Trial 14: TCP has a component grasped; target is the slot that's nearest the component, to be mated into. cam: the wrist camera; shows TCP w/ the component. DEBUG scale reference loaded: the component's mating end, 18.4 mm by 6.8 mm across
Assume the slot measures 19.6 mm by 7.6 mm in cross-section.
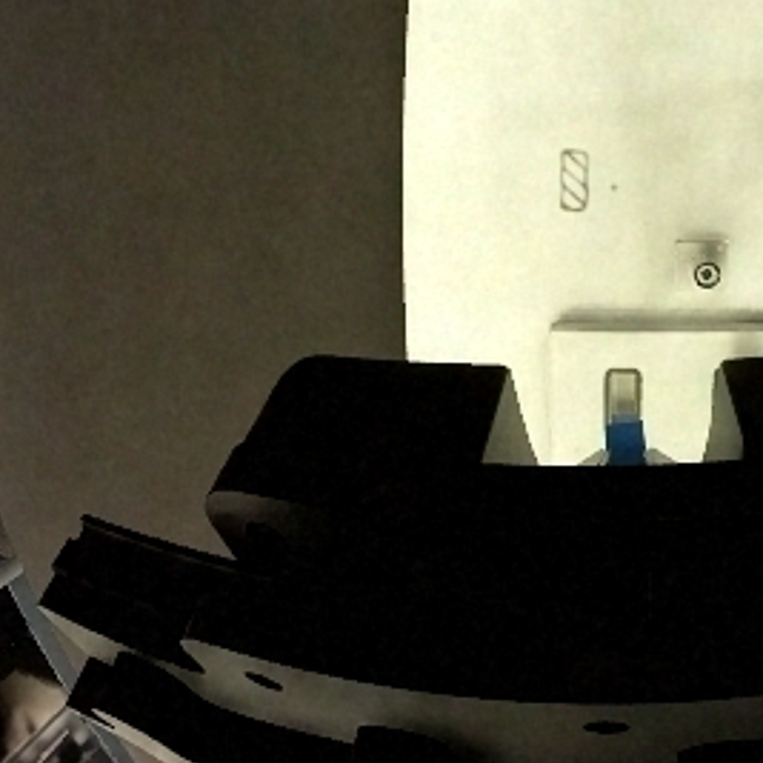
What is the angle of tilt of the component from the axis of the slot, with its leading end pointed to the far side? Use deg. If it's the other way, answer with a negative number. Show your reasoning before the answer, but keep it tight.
If it were straight, the component would be seen about 26° from end-on
It's seen about 22° from end-on
Its back end leans 26 - 22 = 4° to the near side, so its leading end points to the far side
Answer: +4
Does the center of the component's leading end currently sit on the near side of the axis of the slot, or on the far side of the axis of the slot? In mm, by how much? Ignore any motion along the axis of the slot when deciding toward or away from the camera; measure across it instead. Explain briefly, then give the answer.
Leading end at x=627, y=445, slot at x=622, y=401
Gap along the axis ≈ 43.8 mm
Pushed straight in, it lands at x=627, y=389
Its miss has a component of 12.2 px to the near side
Scale that way ≈ 2.76 px/mm
Offset = 12.2 / 2.76 = 4.4 mm
Answer: 4.4 mm to the near side
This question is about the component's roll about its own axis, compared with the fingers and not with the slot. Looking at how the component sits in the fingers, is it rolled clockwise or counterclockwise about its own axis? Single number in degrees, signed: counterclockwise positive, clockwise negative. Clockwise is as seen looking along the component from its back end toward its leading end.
+6
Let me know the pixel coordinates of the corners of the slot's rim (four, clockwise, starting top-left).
x=611, y=374, x=634, y=374, x=633, y=428, x=611, y=428
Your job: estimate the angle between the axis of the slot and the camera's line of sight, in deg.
22
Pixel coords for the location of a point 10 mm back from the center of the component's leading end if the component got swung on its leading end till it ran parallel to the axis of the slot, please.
x=627, y=462
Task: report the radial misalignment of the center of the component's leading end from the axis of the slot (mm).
4.7
